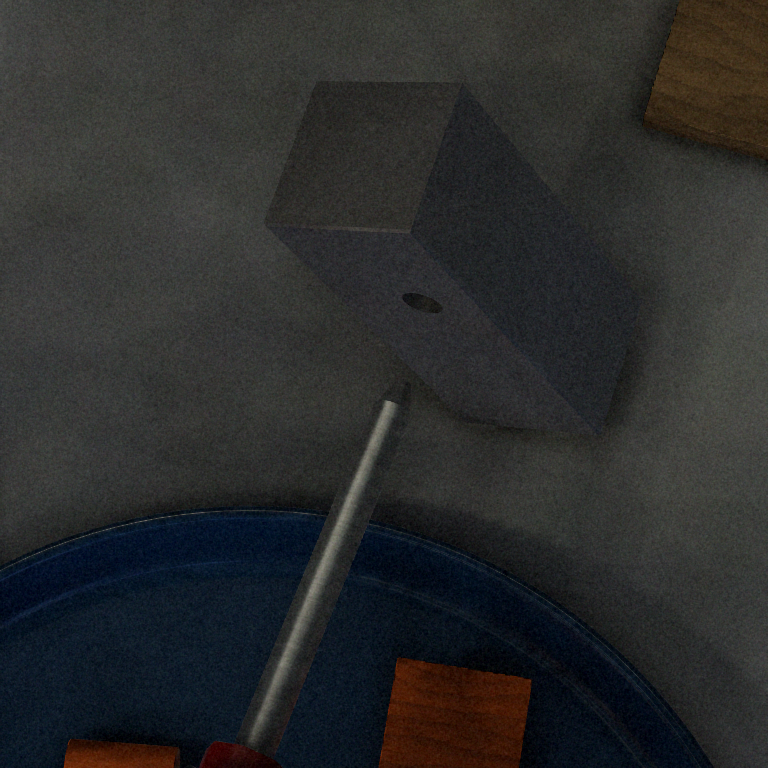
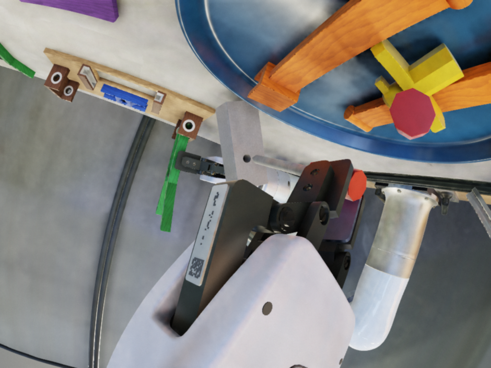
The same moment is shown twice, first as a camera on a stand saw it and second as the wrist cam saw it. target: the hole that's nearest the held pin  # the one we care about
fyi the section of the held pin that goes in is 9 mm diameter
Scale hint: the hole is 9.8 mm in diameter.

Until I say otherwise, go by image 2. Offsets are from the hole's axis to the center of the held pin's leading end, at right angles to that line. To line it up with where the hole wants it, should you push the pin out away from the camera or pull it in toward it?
Push out
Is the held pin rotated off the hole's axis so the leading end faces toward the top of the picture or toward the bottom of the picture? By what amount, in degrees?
Up, 7°
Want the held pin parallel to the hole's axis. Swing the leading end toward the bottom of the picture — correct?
Yes
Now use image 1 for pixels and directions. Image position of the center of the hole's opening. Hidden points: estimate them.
(422, 303)
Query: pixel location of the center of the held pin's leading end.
(403, 382)
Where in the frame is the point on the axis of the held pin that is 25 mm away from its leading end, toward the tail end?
(366, 475)
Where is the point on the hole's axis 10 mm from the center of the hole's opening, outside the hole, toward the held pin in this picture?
(409, 341)
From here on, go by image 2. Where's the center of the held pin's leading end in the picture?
(253, 158)
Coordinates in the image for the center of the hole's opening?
(246, 158)
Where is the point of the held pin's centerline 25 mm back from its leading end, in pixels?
(265, 161)
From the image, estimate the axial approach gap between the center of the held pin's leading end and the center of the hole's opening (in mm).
20.3 mm
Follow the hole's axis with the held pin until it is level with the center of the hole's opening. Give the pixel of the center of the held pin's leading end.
(245, 158)
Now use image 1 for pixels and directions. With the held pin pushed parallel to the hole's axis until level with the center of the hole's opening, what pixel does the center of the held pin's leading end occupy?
(430, 304)
